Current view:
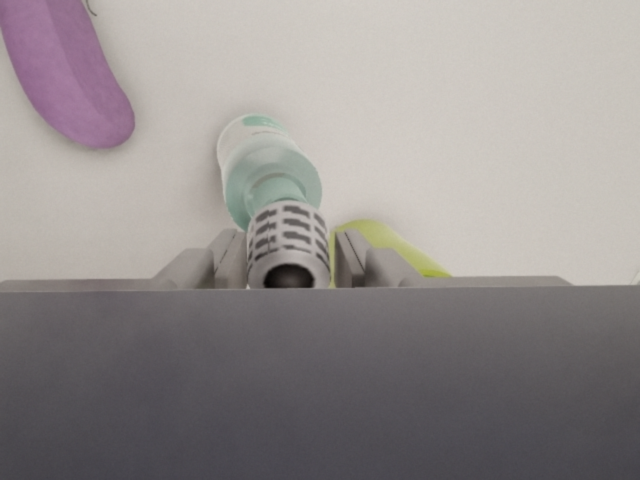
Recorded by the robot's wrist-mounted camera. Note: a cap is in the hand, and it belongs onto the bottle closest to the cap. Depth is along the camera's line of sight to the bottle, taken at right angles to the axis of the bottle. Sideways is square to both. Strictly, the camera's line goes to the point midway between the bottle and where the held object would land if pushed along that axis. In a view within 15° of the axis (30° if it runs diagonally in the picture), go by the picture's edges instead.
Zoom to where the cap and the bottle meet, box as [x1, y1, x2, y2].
[200, 130, 370, 300]
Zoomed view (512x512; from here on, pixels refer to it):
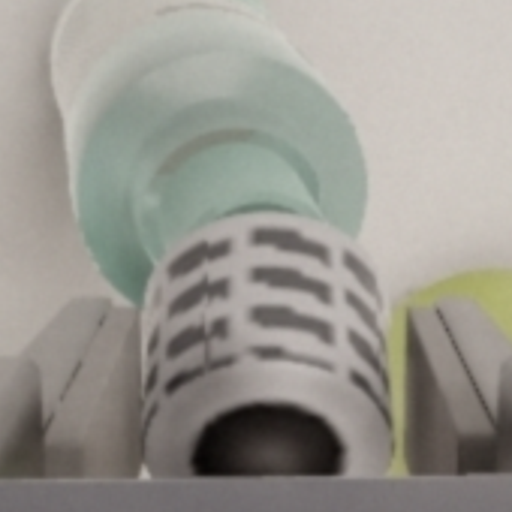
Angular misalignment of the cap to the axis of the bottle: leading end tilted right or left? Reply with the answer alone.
Right
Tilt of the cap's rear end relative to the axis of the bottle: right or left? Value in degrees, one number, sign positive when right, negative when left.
-14
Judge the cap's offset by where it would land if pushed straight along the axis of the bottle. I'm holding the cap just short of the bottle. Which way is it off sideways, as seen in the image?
Left.
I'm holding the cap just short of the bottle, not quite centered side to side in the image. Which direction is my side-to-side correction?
Rightward.
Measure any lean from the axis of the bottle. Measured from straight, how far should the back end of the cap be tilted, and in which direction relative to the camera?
13°, toward the camera
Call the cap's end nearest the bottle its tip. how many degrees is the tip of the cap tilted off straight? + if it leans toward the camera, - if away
+13°
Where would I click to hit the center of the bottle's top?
[258, 271]
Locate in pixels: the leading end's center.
[267, 311]
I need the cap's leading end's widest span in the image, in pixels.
244 px
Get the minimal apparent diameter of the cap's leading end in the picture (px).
189 px
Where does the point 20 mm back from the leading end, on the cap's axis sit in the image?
[268, 435]
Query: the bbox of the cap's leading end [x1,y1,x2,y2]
[144, 211, 389, 401]
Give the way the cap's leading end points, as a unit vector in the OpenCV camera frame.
[-0.05, -0.64, 0.77]
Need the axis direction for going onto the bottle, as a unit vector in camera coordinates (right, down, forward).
[-0.21, -0.38, 0.90]
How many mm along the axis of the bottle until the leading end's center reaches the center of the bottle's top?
12 mm
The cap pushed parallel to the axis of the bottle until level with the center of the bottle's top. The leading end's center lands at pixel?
[251, 274]
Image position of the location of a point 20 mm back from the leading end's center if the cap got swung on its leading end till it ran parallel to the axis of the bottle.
[298, 385]
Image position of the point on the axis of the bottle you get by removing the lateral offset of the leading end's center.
[275, 308]
